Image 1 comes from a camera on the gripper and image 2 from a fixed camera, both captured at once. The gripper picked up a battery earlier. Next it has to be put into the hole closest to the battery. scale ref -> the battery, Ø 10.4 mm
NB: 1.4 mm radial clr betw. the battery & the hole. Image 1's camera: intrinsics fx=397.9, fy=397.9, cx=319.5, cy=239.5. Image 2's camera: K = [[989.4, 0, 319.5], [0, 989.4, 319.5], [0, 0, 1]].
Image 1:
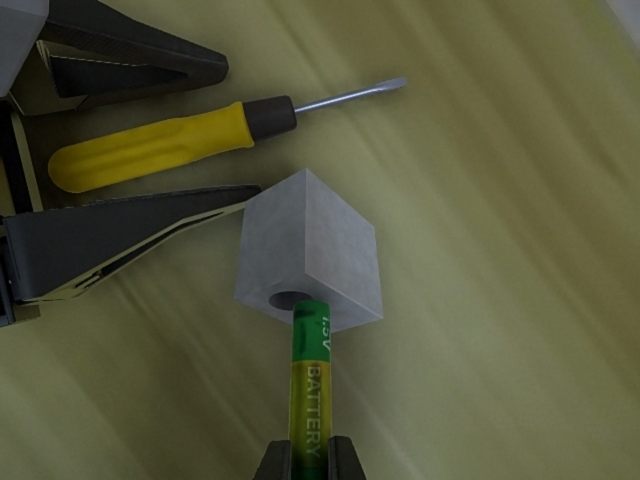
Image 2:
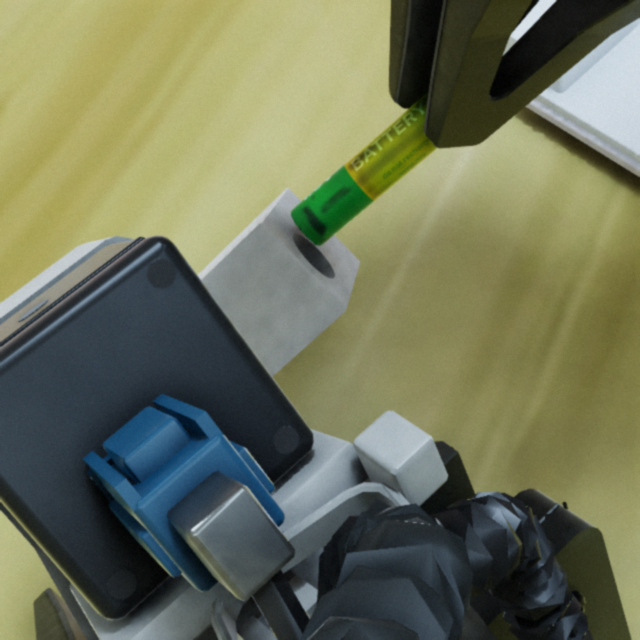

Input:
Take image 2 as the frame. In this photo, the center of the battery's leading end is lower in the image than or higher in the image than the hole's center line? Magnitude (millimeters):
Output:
higher, 5.7 mm

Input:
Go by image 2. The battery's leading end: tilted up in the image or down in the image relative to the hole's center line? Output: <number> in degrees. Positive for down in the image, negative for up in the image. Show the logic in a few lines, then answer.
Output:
Leading end at (304, 229)
30 mm back along its center line: (408, 140)
If it were straight, that would be at (403, 135)
The difference has a component of 6.8 px down in the image
At about 4.69 px/mm, that's 6.8 / 4.69 = 1.4 mm
Its tail end leans asin(1.4 / 30) = 3° that way, so its leading end points up in the image
So: -3

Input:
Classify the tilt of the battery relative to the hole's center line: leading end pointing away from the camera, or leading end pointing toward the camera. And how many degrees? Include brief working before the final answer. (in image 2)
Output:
If it were straight, the battery would be seen about 75° from end-on
It's seen about 79° from end-on
Its tail end leans 79 - 75 = 4° away from the camera, so its leading end points toward the camera
So: toward, 4 degrees
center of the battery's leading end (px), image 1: (311, 305)
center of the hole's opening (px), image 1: (291, 301)
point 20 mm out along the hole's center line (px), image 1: (289, 372)
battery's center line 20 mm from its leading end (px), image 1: (310, 380)
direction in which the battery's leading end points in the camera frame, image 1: [0.00, -0.87, 0.49]
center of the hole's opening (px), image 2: (314, 255)
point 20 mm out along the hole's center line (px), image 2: (379, 194)
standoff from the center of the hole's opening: 2.1 mm
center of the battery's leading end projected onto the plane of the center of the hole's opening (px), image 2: (298, 235)
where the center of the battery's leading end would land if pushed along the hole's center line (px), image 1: (311, 299)
